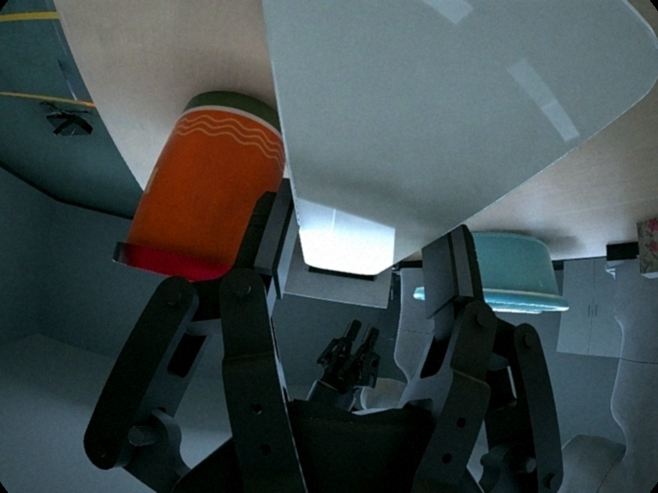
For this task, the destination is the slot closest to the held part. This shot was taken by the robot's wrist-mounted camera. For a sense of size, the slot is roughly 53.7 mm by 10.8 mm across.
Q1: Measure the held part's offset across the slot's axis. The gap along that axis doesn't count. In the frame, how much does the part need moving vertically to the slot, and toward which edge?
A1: 1.6 mm, toward the bottom edge
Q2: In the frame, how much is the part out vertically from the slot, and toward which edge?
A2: 1.6 mm, toward the top edge
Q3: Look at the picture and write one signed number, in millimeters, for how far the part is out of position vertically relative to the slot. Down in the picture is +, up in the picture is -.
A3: -1.6 mm
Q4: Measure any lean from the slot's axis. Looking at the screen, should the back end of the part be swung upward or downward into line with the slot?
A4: downward
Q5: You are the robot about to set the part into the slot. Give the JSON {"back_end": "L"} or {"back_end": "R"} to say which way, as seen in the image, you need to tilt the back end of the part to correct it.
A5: {"back_end": "L"}
